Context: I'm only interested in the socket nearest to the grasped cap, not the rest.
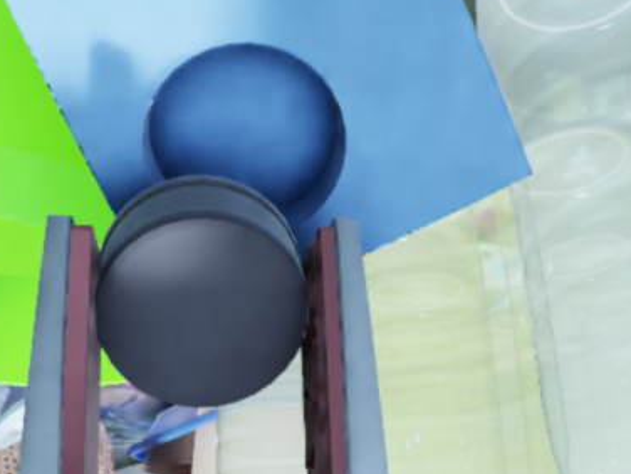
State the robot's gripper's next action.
Tilt the grasped cap's tail end 3° left, pivoting on its leading end. Shift the grasped cap 7 mm right and 21 mm to the near side. Then push it straight in.

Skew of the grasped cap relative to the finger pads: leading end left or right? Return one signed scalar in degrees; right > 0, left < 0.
0
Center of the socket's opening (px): (244, 144)
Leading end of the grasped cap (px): (199, 269)
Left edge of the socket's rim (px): (141, 140)
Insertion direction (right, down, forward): [0.02, -0.15, 0.99]

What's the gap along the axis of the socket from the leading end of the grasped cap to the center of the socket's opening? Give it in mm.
Unclear when looking along the axis: probably 0 to 8 mm. A side view would help.
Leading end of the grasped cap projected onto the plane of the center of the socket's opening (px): (200, 259)
